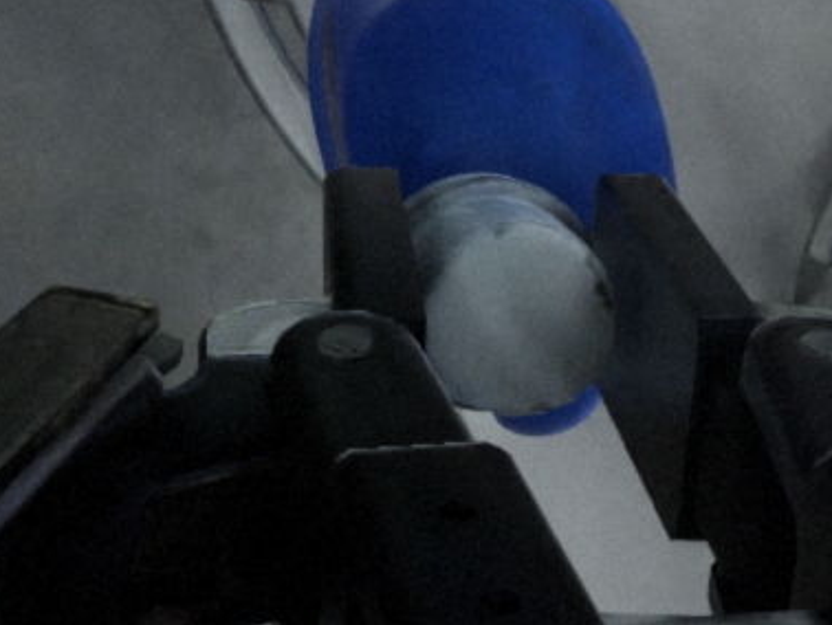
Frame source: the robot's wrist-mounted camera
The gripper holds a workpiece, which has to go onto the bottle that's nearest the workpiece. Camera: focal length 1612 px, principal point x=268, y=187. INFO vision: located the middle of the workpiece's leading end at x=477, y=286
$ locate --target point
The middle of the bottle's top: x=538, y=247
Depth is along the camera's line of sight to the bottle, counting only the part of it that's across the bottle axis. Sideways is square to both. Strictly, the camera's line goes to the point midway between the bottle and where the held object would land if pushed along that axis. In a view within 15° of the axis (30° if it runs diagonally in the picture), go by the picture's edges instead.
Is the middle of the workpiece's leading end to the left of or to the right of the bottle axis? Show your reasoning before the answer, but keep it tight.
Leading end at x=477, y=286, bottle at x=538, y=247
Gap along the axis ≈ 5.8 mm
Pushed straight on, it lands at x=472, y=273
Its miss has a component of 71.1 px to the left
Scale that way ≈ 8.79 px/mm
Offset = 71.1 / 8.79 = 8.1 mm
=> Left
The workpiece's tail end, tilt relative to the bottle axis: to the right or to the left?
Right
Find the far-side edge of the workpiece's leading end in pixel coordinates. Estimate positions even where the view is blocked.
x=526, y=387
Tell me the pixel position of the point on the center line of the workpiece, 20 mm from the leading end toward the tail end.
x=512, y=313
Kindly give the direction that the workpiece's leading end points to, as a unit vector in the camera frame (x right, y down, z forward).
[-0.05, -0.07, 1.00]
